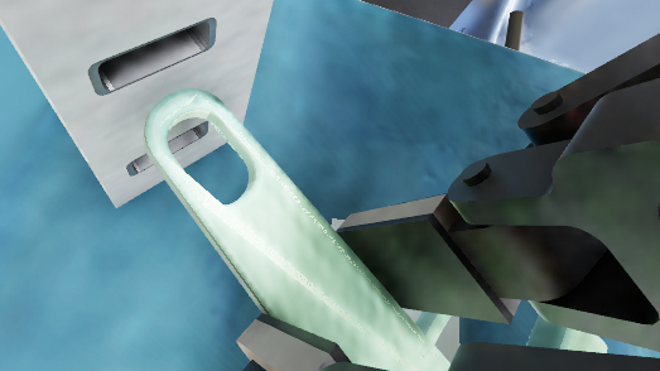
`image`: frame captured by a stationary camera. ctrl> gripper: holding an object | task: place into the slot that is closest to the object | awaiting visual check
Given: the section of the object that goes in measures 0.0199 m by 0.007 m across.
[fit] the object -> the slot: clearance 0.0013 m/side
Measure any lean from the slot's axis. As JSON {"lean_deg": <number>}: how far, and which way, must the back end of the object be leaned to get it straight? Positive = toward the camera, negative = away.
{"lean_deg": 14}
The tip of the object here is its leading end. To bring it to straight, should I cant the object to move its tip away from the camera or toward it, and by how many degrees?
Tip away from the camera, 14°
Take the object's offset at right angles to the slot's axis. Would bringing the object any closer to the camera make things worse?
No
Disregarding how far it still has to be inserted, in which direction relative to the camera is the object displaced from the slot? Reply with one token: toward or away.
away
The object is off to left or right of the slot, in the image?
Left
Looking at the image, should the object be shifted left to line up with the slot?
No
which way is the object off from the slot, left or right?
left
